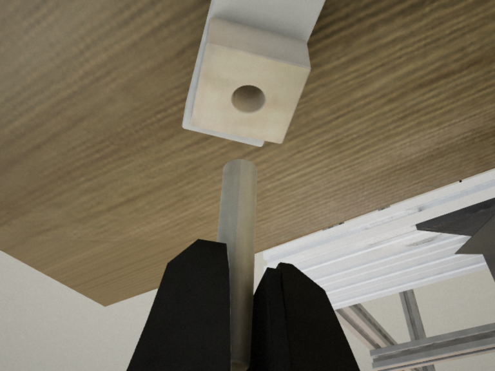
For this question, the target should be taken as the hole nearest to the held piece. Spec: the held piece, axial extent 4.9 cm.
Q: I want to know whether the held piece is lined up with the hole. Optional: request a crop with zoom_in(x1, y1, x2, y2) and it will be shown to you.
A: zoom_in(100, 50, 380, 330)
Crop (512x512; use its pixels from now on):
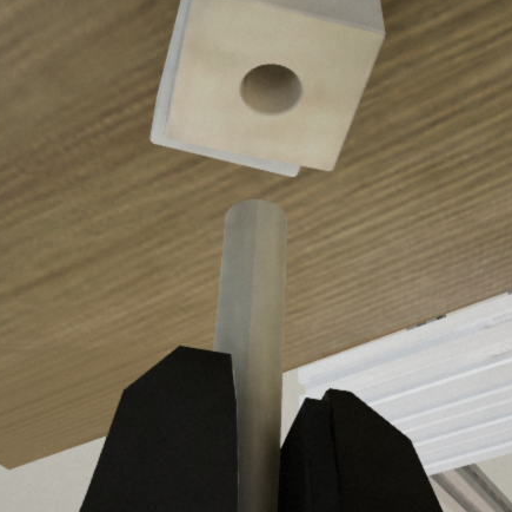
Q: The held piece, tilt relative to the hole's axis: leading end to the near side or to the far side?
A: Near side
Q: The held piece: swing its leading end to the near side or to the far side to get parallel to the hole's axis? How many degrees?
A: Far side, 5°
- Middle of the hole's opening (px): (271, 91)
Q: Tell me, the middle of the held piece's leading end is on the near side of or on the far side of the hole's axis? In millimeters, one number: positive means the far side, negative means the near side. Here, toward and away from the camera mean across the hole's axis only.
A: 3
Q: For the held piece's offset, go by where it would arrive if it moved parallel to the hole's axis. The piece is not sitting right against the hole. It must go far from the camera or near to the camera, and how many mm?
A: Near to the camera, by 3 mm.
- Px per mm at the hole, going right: 6.3
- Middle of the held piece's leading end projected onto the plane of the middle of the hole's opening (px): (259, 108)
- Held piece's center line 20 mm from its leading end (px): (249, 341)
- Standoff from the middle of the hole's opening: 25 mm
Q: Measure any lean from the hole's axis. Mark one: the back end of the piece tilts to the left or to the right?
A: left
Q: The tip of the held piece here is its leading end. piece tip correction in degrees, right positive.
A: -2
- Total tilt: 5°
